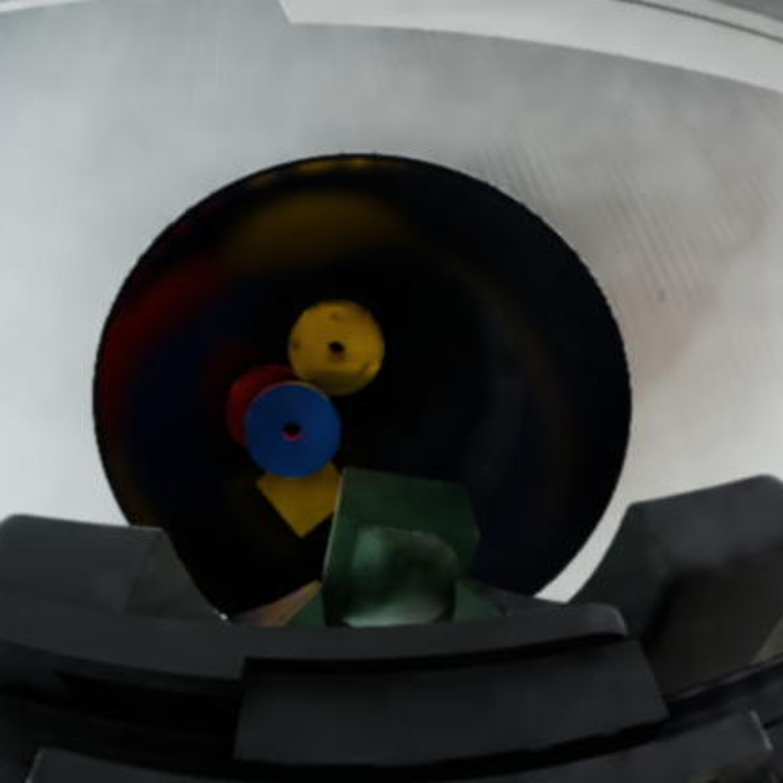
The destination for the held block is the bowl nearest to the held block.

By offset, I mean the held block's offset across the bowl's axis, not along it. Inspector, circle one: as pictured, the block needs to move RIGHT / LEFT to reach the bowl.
Left
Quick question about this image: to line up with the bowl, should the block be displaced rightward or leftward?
It should be displaced leftward.
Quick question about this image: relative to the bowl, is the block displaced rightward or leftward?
It's displaced rightward.
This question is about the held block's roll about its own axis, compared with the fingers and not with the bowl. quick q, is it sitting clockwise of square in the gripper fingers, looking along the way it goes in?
yes
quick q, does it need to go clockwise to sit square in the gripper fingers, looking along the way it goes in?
no
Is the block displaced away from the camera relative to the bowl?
Yes
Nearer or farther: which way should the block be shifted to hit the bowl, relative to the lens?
Nearer
